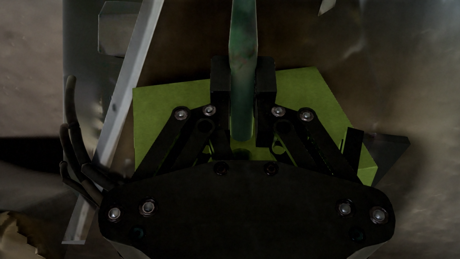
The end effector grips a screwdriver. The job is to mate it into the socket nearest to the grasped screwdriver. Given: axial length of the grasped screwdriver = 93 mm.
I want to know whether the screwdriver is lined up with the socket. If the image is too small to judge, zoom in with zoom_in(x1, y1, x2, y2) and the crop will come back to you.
zoom_in(160, 50, 300, 190)
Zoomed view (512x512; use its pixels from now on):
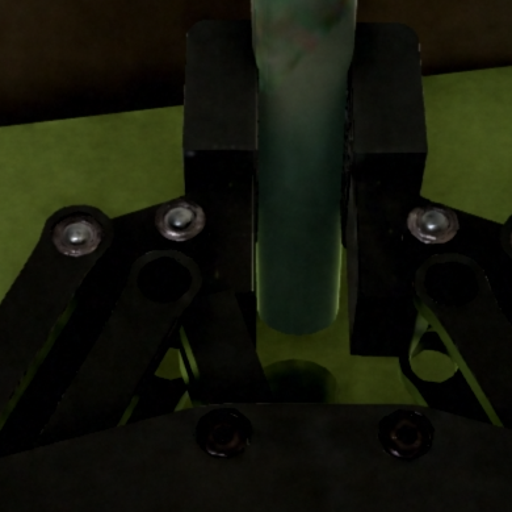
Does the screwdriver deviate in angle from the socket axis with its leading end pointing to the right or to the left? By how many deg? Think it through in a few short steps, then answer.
Leading end at [297, 315]
30 mm back along its center line: [302, 106]
If it were straight, that would be at [302, 120]
The difference has a component of 0.8 px to the left
At about 9.04 px/mm, that's 0.8 / 9.04 = 0.1 mm
Its rear end leans asin(0.1 / 30) = 0° that way
=> 0°
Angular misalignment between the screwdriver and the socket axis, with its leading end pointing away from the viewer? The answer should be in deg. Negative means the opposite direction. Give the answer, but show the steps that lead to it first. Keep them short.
If it were straight, the screwdriver would be seen about 45° from end-on
It's seen about 51° from end-on
Its rear end leans 51 - 45 = 6° away from the viewer, so its leading end points toward the viewer
=> -6
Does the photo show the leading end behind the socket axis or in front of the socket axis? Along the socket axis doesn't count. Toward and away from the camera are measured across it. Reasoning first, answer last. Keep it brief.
Leading end at [297, 315], socket at [295, 391]
Gap along the axis ≈ 13.1 mm
Pushed straight in, it lands at [295, 387]
Its miss has a component of 3.8 px away from the viewer
Scale that way ≈ 5.69 px/mm
Offset = 3.8 / 5.69 = 0.7 mm
=> behind
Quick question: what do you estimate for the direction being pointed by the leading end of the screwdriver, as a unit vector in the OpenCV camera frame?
[0.00, 0.78, 0.62]
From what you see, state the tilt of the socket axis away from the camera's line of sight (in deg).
42°
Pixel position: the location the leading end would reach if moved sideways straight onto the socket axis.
[296, 319]
